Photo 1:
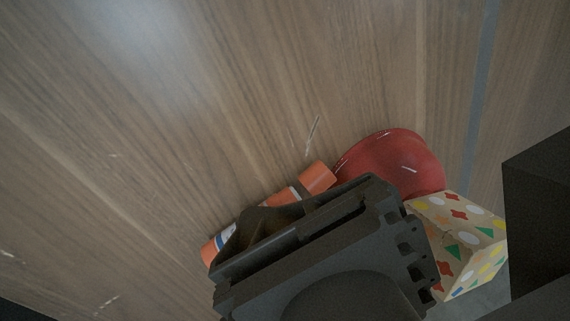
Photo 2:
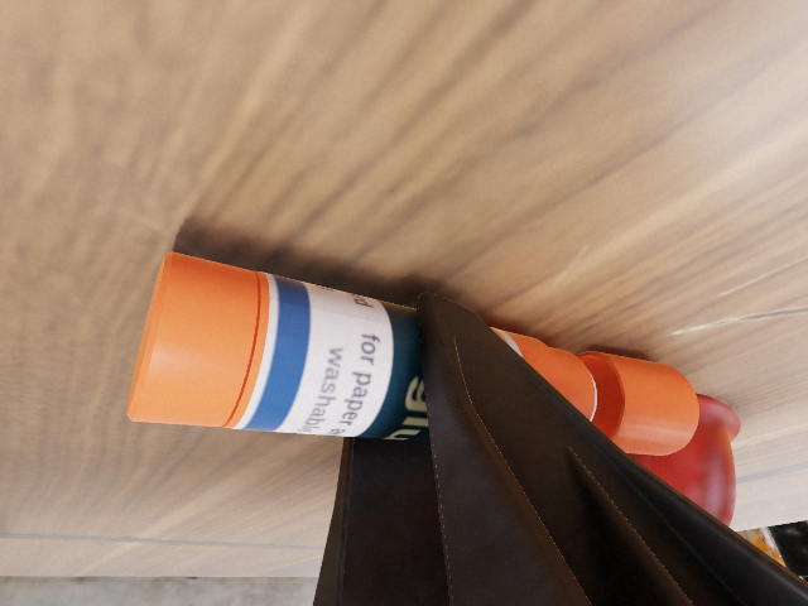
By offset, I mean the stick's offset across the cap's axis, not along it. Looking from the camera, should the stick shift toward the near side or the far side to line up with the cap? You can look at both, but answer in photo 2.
Far side
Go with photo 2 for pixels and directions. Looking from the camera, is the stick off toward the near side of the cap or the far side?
Near side
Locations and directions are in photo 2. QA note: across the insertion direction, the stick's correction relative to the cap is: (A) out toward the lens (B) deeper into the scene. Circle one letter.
B
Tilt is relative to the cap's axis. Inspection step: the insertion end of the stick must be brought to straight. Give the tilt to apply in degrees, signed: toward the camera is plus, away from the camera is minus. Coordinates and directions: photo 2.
11°
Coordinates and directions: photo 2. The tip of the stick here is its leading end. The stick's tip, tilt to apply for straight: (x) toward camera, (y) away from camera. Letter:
x
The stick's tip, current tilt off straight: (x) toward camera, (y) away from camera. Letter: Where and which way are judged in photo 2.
y
